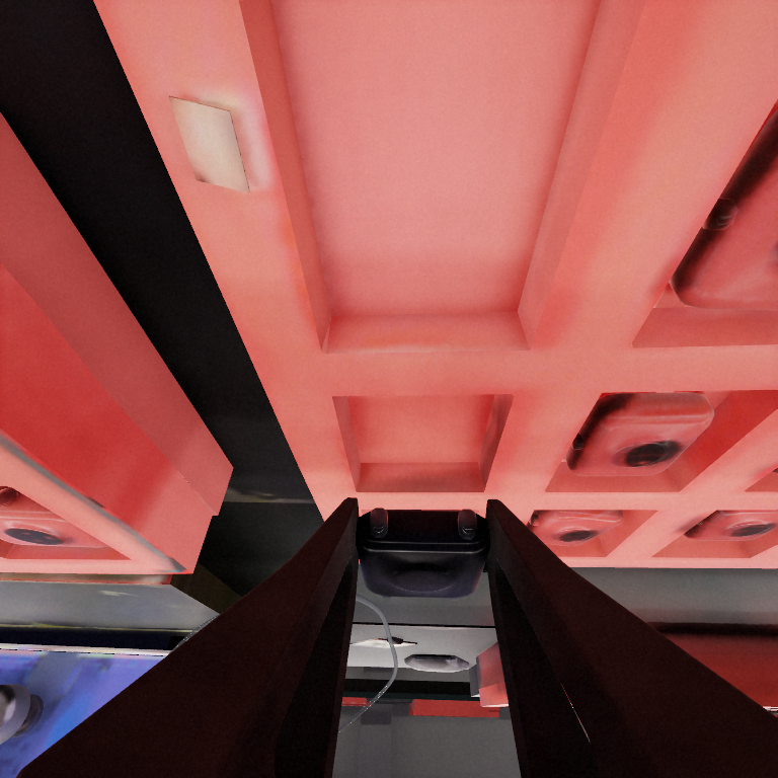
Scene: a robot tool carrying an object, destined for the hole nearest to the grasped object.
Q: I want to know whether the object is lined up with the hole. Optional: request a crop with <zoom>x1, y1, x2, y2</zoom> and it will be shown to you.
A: <zoom>260, 330, 550, 620</zoom>
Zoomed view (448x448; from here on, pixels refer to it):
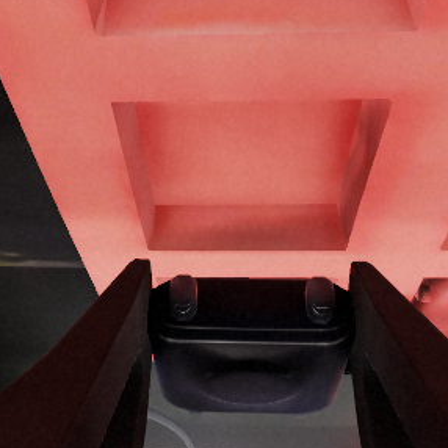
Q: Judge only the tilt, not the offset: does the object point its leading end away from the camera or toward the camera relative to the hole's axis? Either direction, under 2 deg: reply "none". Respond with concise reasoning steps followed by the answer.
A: If it were straight, the object would be seen about 72° from end-on
It's seen about 66° from end-on
Its rear end leans 72 - 66 = 6° toward the camera, so its leading end points away from the camera
Final answer: Away
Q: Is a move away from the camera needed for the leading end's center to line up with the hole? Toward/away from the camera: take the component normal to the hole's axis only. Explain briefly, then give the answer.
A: Leading end at [248, 329], hole at [247, 188]
Gap along the axis ≈ 27.5 mm
Pushed straight in, it lands at [245, 197]
Its miss has a component of 9.2 px away from the camera
Scale that way ≈ 2.39 px/mm
Offset = 9.2 / 2.39 = 3.8 mm
Final answer: No
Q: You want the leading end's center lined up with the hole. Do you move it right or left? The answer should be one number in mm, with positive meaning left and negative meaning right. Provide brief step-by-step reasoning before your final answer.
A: Leading end at [248, 329], hole at [247, 188]
Gap along the axis ≈ 27.5 mm
Pushed straight in, it lands at [245, 197]
Its miss has a component of 2.4 px left
Scale that way ≈ 4.78 px/mm
Offset = 2.4 / 4.78 = 0.5 mm
Final answer: -0.5
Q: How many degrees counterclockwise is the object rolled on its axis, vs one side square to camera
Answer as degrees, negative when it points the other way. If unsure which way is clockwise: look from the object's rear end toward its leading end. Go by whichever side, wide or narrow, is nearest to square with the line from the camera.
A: -1
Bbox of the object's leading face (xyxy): [144, 272, 358, 373]
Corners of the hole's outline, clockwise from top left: [107, 99], [394, 96], [346, 251], [147, 251]
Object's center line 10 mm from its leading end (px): [249, 385]
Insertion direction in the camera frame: [0.02, -0.78, 0.63]
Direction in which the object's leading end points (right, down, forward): [0.04, -0.72, 0.70]
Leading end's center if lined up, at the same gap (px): [251, 322]
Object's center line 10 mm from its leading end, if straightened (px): [249, 387]
